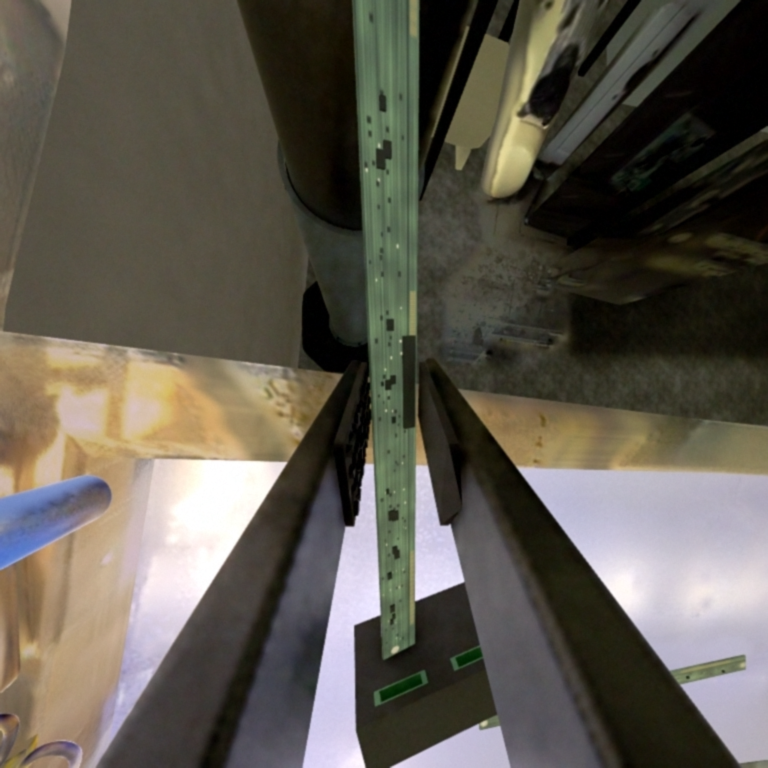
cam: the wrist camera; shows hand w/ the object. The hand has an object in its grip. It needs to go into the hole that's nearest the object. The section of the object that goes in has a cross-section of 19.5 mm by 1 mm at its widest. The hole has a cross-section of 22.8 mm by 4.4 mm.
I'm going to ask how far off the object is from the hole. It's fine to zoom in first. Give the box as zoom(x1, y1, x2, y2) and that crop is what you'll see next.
zoom(260, 530, 470, 740)
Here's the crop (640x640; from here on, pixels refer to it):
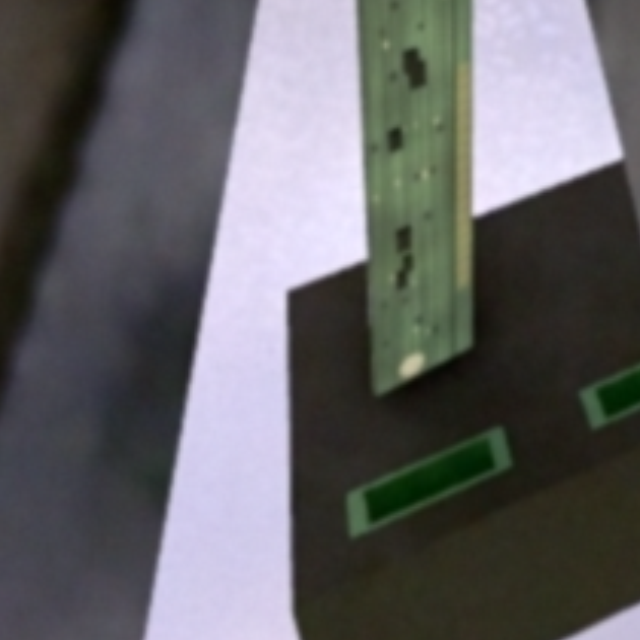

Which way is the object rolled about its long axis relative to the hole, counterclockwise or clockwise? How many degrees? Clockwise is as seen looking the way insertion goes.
Counterclockwise, 9 deg

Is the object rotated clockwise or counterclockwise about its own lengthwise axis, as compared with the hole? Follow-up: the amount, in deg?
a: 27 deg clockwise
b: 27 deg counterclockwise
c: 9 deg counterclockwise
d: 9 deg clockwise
c

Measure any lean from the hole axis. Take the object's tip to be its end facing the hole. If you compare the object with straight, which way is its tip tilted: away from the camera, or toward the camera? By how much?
Away from the camera, 15 degrees

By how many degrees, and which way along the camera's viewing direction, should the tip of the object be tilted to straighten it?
15° toward the camera

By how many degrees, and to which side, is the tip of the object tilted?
8° to the left

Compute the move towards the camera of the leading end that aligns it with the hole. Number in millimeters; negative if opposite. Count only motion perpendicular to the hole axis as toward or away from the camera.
12

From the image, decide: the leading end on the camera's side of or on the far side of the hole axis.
Far side
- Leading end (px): (423, 367)
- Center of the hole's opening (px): (429, 480)
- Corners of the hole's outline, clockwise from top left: (362, 491), (488, 435), (496, 468), (365, 527)
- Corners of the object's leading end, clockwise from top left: (373, 389), (468, 339), (471, 346), (375, 397)
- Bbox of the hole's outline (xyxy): [362, 435, 496, 527]
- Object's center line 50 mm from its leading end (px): (419, 168)
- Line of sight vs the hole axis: 36 deg
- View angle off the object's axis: 26 deg
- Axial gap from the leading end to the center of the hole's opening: 4 mm
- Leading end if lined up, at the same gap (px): (423, 458)
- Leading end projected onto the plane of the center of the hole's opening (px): (428, 386)
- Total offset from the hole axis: 13 mm
